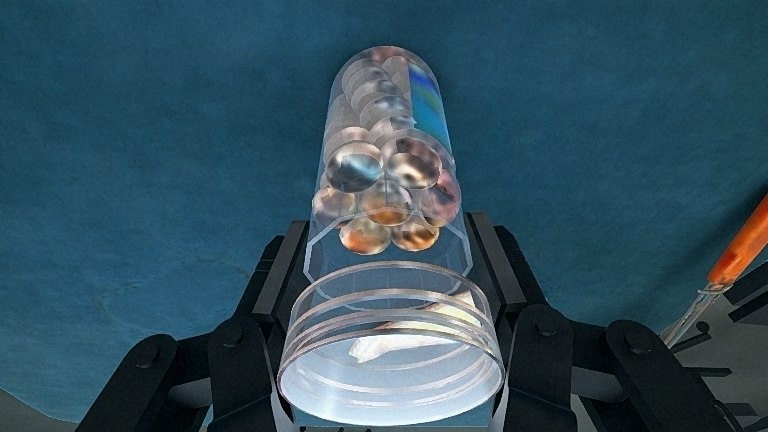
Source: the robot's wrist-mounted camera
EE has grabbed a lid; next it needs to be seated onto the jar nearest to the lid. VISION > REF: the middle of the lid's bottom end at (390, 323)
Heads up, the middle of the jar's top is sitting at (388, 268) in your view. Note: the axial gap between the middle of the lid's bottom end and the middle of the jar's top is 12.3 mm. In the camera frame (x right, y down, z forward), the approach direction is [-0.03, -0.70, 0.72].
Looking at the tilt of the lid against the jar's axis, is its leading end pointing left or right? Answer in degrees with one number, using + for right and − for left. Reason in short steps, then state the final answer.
Leading end at (390, 323)
10 mm back along its center line: (392, 357)
If it were straight, that would be at (392, 358)
The difference has a component of 0.3 px left
At about 3.83 px/mm, that's 0.3 / 3.83 = 0.1 mm
Its back end leans asin(0.1 / 10) = 1° that way, so its leading end points right
Answer: +1
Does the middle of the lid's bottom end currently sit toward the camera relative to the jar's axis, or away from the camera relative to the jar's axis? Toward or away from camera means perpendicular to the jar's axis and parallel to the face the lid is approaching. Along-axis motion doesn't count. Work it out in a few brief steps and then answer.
Leading end at (390, 323), jar at (388, 268)
Gap along the axis ≈ 12.3 mm
Pushed straight on, it lands at (388, 286)
Its miss has a component of 17.7 px away from the camera
Scale that way ≈ 1.98 px/mm
Offset = 17.7 / 1.98 = 8.9 mm
Answer: away
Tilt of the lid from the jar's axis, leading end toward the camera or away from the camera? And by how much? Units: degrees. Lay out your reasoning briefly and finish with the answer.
If it were straight, the lid would be seen about 61° from end-on
It's seen about 60° from end-on
Its back end leans 61 - 60 = 1° toward the camera, so its leading end points away from the camera
Answer: away, 1 degree
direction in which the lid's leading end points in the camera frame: [-0.02, -0.67, 0.74]
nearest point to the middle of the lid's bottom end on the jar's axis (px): (390, 306)
